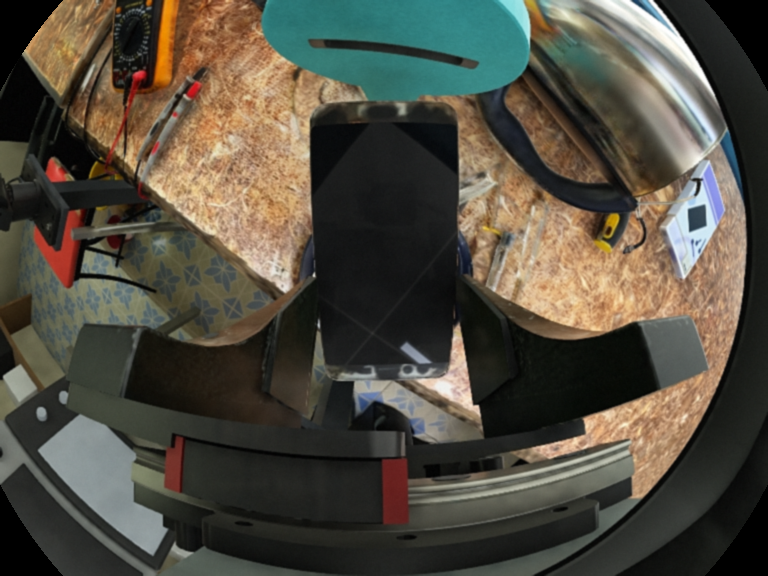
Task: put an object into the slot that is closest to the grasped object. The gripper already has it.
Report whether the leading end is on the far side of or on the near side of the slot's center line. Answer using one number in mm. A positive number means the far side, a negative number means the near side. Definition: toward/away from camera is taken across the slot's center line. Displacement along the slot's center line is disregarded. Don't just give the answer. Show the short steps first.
Leading end at x=383, y=102, slot at x=393, y=49
Gap along the axis ≈ 33.0 mm
Pushed straight in, it lands at x=393, y=46
Its miss has a component of 2.2 px to the near side
Scale that way ≈ 0.88 px/mm
Offset = 2.2 / 0.88 = 2.5 mm
Answer: -2.5
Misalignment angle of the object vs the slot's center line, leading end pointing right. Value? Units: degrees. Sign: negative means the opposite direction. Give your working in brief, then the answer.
Leading end at x=383, y=102
50 mm back along its center line: x=385, y=200
If it were straight, that would be at x=368, y=199
The difference has a component of 17.2 px right
At about 2.08 px/mm, that's 17.2 / 2.08 = 8.3 mm
Its tail end leans asin(8.3 / 50) = 10° that way, so its leading end points left
Answer: -10
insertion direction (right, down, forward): [0.15, -0.95, -0.28]
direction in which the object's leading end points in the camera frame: [-0.02, -0.96, -0.28]
